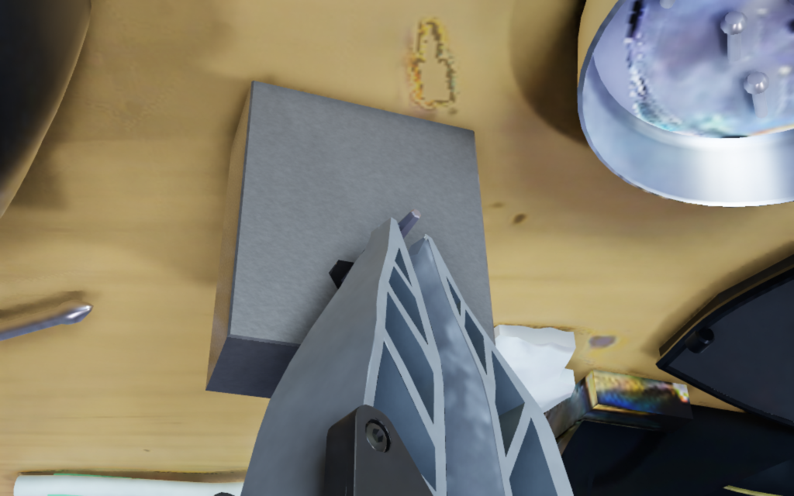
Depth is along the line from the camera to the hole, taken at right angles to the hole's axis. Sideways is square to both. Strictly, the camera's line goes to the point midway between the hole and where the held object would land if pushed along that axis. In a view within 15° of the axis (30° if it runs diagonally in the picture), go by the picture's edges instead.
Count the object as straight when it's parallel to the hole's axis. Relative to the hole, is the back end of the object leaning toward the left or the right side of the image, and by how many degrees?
Toward the right side, 5 degrees
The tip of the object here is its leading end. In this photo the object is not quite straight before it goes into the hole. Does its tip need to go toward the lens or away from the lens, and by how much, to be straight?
Away from the lens, 10°
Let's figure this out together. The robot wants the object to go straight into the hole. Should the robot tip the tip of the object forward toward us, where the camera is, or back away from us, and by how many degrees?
Back away from us, 10 degrees.
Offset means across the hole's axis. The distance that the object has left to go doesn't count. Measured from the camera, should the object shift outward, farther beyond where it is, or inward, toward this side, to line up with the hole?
Outward
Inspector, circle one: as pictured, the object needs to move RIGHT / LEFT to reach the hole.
Left
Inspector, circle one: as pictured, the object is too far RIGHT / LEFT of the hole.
Right
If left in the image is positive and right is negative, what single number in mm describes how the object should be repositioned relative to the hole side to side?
+2.5 mm
